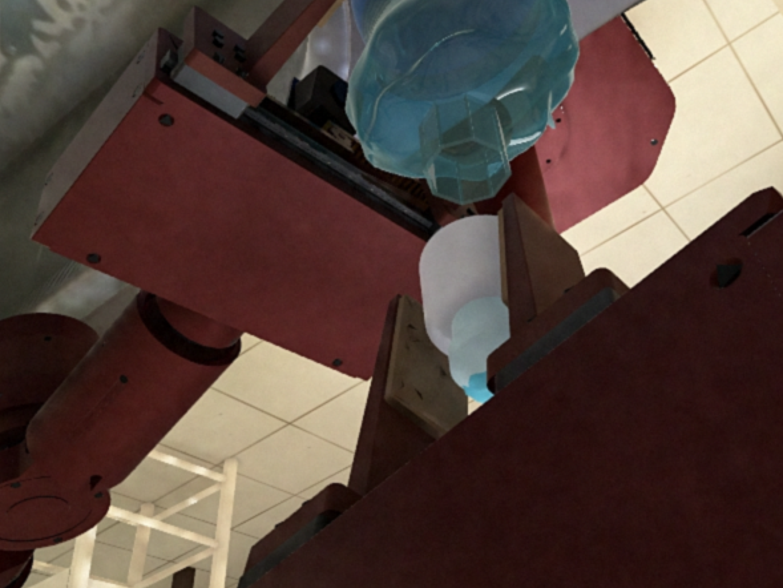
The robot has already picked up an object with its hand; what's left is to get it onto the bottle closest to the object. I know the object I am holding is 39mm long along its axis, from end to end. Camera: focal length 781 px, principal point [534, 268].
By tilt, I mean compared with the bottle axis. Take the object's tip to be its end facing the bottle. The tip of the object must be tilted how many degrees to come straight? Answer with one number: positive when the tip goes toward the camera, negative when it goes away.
+9.0°
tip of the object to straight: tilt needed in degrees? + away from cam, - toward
-9.0°
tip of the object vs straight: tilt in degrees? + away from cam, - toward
+9.0°
